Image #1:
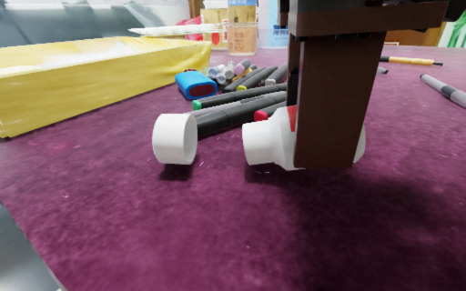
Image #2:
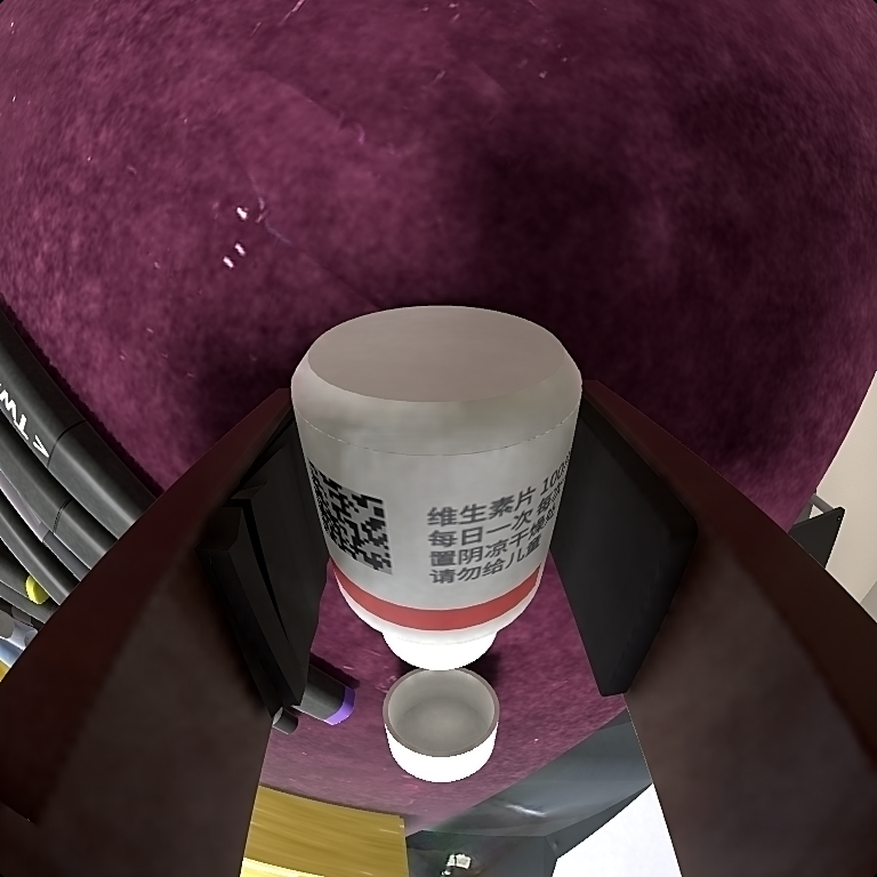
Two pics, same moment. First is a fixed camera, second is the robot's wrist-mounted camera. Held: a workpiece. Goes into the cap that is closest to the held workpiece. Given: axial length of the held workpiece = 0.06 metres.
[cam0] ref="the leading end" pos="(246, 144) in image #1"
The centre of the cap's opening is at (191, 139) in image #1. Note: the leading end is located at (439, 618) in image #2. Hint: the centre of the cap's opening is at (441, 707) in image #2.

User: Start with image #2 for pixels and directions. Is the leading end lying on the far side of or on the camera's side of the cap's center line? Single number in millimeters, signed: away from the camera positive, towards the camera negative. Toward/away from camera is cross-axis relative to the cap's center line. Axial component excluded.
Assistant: 2
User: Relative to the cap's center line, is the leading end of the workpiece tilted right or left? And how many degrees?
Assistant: 0 degrees
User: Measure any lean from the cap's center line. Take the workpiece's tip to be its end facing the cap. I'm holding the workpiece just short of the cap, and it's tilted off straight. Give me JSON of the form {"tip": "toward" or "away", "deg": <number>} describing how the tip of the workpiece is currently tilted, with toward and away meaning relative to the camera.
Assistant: {"tip": "away", "deg": 12}
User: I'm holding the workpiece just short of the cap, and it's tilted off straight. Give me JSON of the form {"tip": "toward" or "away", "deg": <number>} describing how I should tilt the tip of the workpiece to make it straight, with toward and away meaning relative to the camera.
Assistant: {"tip": "toward", "deg": 12}
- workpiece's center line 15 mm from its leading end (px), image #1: (272, 140)
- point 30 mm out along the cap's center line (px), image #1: (240, 141)
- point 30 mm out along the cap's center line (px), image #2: (439, 635)
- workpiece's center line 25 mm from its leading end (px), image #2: (438, 539)
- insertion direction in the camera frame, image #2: [0.02, 0.93, 0.37]
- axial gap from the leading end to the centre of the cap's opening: 34 mm
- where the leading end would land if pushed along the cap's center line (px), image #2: (441, 702)
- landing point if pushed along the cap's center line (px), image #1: (191, 142)
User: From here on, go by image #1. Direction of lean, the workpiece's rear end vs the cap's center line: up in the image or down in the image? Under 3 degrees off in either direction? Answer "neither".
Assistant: up
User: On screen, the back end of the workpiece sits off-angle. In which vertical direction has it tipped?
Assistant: Up
